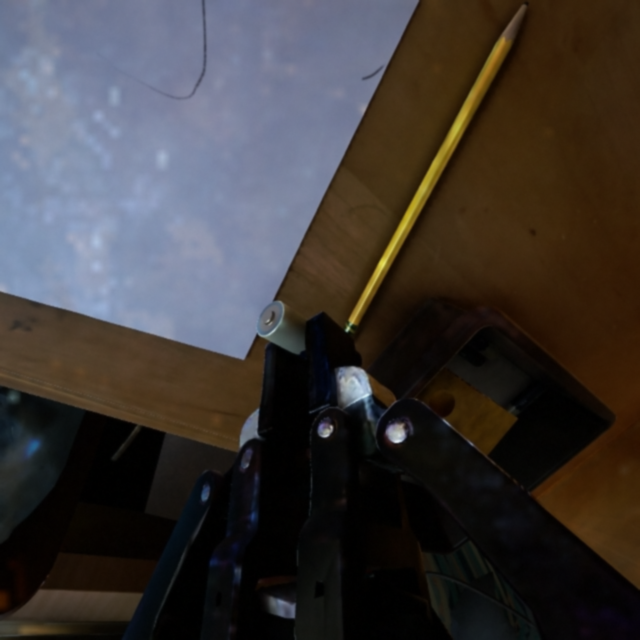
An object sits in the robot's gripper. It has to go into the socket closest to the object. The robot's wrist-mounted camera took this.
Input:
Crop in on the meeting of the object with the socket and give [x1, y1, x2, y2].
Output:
[260, 260, 520, 520]
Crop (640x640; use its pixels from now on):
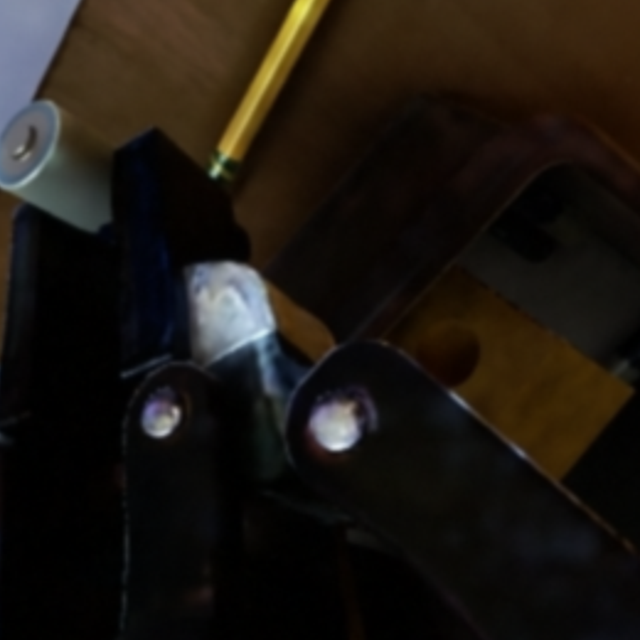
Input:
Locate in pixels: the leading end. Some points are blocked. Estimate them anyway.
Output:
(219, 256)
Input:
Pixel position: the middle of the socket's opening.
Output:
(446, 353)
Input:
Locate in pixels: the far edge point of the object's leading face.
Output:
(195, 242)
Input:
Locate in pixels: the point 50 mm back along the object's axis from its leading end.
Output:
(19, 140)
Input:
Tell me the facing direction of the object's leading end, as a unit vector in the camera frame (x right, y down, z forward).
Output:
[0.63, 0.43, 0.65]
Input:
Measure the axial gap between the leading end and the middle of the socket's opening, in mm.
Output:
56.9 mm
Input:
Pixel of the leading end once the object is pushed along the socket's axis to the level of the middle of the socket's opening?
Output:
(406, 360)
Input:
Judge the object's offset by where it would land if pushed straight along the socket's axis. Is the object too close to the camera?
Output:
No.
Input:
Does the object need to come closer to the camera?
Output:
Yes.
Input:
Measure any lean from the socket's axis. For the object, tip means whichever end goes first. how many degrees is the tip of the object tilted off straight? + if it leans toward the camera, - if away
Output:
-14.3°
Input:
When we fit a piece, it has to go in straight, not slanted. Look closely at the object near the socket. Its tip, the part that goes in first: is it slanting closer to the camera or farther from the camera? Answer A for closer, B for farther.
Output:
B
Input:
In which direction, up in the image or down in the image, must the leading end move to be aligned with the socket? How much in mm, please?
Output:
up, 5.6 mm
